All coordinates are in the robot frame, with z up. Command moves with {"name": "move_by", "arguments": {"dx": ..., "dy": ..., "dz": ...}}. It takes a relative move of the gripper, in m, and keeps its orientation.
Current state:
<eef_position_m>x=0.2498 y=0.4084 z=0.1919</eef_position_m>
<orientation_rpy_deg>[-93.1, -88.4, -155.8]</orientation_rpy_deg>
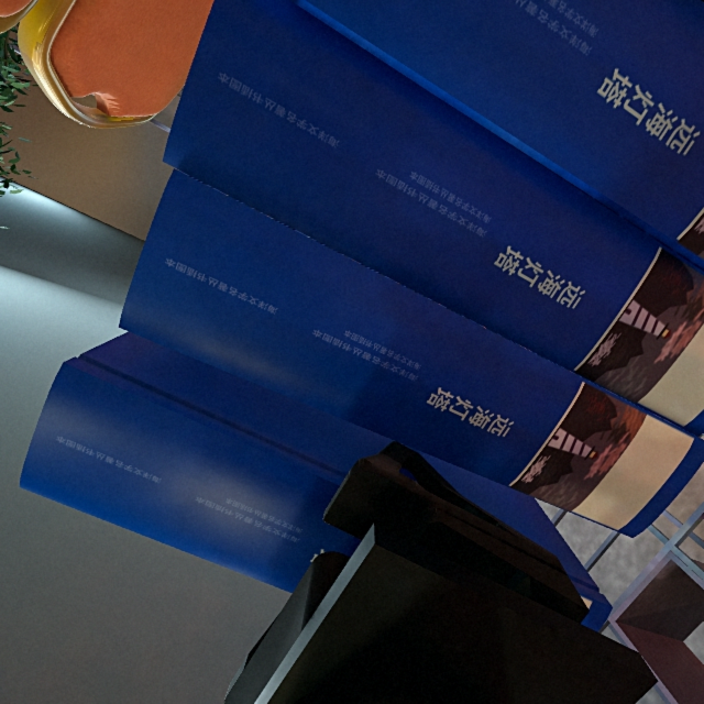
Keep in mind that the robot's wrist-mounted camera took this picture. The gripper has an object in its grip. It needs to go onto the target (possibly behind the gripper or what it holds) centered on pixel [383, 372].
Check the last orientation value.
[-93.1, -88.4, -155.8]

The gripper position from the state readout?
x=0.2498 y=0.4084 z=0.1919
